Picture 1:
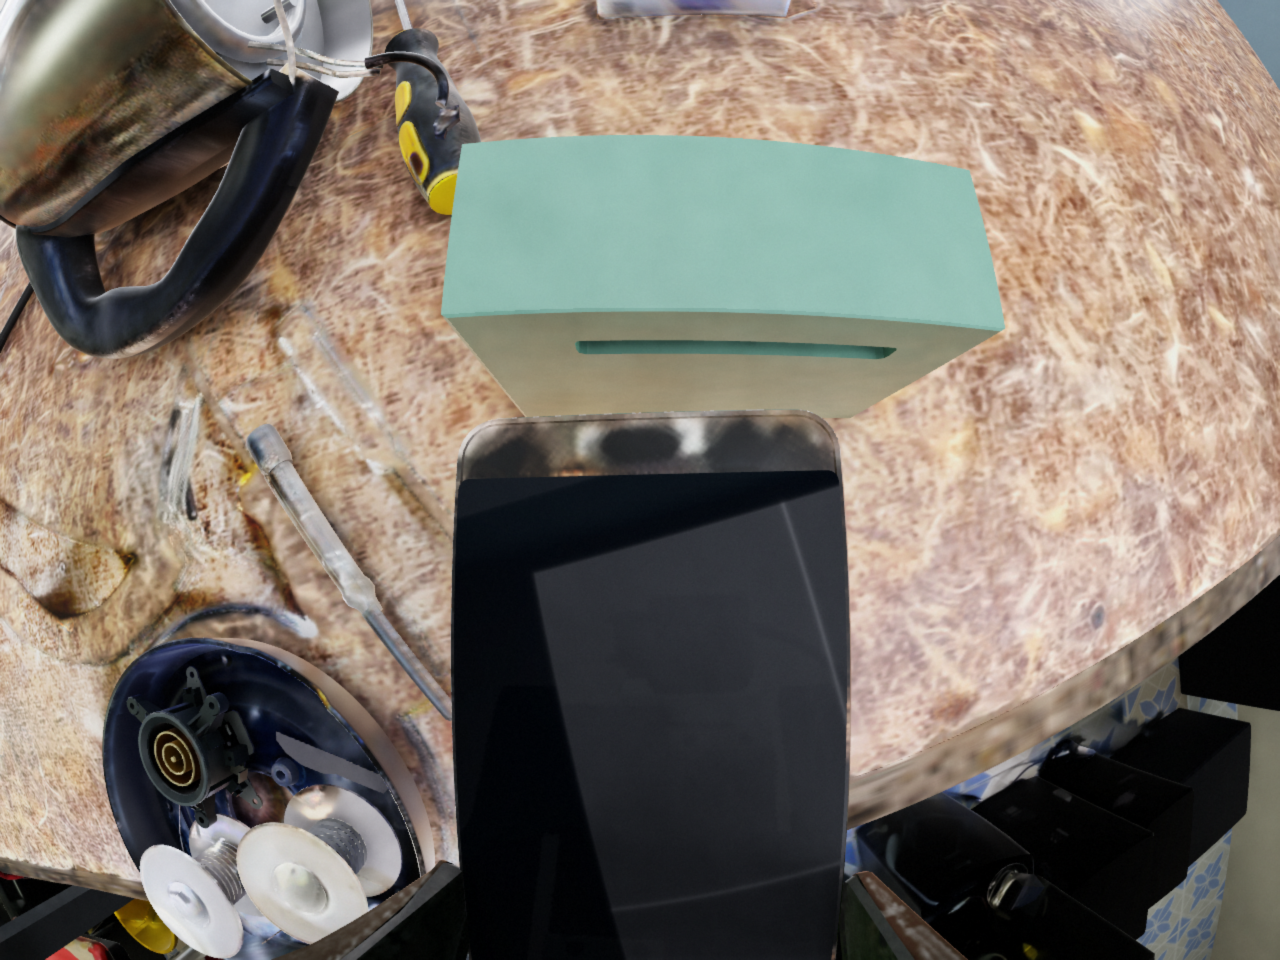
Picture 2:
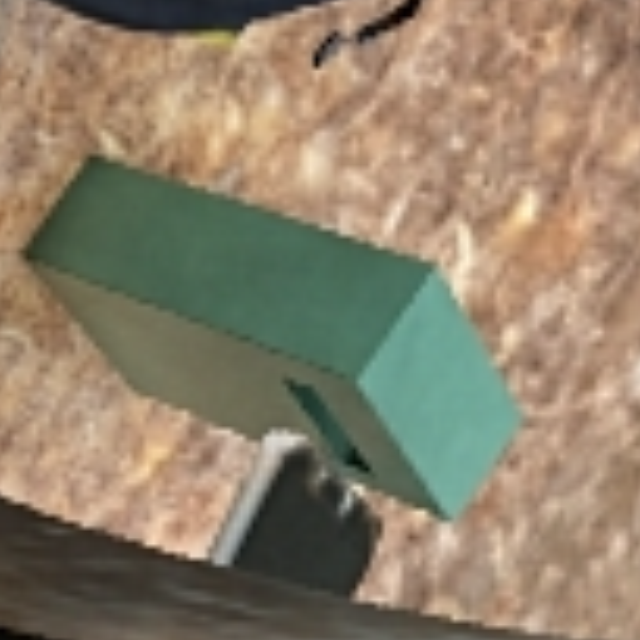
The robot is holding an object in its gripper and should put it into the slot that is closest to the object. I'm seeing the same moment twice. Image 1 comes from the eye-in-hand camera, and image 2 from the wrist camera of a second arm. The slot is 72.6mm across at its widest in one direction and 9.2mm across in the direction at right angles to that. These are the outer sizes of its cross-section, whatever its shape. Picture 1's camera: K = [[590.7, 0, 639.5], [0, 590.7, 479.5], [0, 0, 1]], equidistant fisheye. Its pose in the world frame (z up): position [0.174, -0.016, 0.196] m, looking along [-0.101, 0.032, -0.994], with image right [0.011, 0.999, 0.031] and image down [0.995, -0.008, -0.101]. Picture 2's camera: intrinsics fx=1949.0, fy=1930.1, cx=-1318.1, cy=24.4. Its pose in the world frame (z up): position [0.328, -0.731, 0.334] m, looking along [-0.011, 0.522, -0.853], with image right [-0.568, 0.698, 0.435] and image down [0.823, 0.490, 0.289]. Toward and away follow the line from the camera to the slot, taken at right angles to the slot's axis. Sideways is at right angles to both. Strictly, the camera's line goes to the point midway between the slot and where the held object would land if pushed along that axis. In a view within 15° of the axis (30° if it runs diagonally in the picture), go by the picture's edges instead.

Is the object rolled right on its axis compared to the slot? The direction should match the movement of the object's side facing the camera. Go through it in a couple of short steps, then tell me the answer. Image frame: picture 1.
Across its leading end, its midline runs from [481, 423] to [815, 413]
Matched to the slot, that would run from [476, 418] to [811, 418]
So it's rolled about 6° left
So: No
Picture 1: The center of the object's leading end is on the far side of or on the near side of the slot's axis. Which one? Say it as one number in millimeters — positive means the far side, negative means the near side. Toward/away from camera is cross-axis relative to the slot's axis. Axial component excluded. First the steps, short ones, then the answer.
Picture 1: leading end at [645, 416], slot at [741, 348]
Picture 2: leading end at [330, 473], slot at [328, 427]
Let g be the gap along the axis, d the offset away from picture 1's camera, and s the offset to the right in picture 1
s ≈ -19.9 mm
In picture 1 it looks 11.8 mm out along the axis: 0.95 g + 0.31 d + 0.02 s = 11.8
In picture 2 it looks 6.4 mm across the axis (right is positive): -0.89 d + 0.45 s = 6.4
Solving: g = 18.5 mm, d = -17.3 mm
So: -17.3
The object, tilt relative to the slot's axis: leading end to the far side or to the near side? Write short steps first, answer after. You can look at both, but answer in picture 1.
If it were straight, the object would be seen about 78° from end-on
It's seen about 72° from end-on
Its tail end leans 78 - 72 = 6° to the near side, so its leading end points to the far side
So: Far side
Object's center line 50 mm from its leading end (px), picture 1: [647, 691]
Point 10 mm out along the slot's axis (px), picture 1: [743, 391]
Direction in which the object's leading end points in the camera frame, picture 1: [-0.01, -0.98, 0.21]
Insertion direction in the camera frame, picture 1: [-0.01, -0.99, 0.10]
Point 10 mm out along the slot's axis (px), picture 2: [310, 453]
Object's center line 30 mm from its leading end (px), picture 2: [288, 559]
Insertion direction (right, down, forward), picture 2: [0.57, -0.82, 0.01]
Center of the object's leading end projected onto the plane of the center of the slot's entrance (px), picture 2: [365, 422]
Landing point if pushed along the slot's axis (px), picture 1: [644, 323]
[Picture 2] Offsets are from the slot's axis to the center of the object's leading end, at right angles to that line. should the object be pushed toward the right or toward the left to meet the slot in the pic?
toward the left
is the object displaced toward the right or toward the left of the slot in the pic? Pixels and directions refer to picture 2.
toward the right
